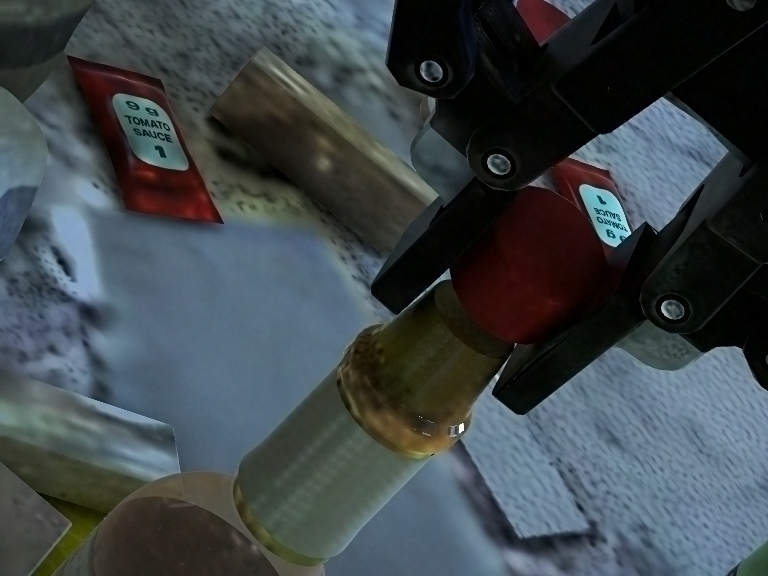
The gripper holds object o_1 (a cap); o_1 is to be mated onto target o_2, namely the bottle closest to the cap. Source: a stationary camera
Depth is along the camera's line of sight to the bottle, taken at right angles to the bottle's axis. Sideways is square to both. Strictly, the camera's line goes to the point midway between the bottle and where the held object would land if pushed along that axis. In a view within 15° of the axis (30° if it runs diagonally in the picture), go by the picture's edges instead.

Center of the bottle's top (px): (474, 318)
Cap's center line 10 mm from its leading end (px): (536, 257)
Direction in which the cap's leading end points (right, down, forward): [-0.51, 0.48, 0.72]
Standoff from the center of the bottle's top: 8.0 mm
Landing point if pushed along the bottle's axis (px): (477, 313)
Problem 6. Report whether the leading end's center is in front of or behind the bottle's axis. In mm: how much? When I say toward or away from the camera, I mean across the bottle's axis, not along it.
Behind, 2.0 mm
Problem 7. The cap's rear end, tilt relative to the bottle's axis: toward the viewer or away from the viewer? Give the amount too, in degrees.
Toward, 15 degrees
